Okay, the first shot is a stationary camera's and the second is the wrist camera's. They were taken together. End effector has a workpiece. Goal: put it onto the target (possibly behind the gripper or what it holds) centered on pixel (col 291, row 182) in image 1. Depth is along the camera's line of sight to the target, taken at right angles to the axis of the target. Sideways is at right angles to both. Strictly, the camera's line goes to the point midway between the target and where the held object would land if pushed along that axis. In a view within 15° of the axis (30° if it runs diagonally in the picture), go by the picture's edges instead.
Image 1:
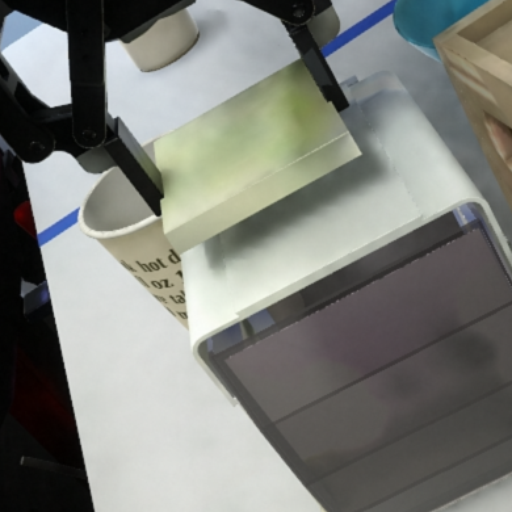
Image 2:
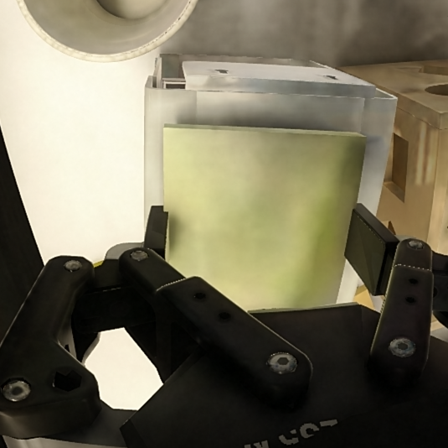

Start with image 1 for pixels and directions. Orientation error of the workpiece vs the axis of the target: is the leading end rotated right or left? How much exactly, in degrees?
1° right
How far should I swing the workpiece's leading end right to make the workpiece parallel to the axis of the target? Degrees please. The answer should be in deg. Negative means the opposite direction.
-1
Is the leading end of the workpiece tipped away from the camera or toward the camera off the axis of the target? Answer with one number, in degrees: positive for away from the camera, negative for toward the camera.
-1
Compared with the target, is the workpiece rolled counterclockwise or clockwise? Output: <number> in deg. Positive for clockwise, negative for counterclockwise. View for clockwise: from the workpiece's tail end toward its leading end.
-1
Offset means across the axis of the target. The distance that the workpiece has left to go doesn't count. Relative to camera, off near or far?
Far
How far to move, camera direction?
5.5 mm toward the camera.
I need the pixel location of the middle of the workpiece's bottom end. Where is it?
(253, 157)
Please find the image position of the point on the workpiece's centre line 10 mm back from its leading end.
(240, 138)
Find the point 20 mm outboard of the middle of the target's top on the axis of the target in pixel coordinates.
(268, 144)
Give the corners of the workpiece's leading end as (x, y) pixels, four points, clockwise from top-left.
(166, 160), (314, 72), (362, 154), (179, 259)
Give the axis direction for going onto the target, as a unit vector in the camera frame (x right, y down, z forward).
[0.46, 0.73, 0.50]
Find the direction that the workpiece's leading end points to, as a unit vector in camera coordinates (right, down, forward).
[0.48, 0.74, 0.48]
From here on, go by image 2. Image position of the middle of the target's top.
(268, 214)
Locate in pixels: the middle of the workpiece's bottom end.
(257, 222)
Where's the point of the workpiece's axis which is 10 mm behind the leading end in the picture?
(262, 234)
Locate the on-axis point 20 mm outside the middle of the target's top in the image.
(278, 236)
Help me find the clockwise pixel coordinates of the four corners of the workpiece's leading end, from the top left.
(164, 123), (357, 125), (328, 296), (165, 302)
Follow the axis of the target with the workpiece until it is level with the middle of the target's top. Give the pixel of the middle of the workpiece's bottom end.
(251, 204)
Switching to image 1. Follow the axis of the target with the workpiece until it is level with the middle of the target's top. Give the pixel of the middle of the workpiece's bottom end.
(271, 186)
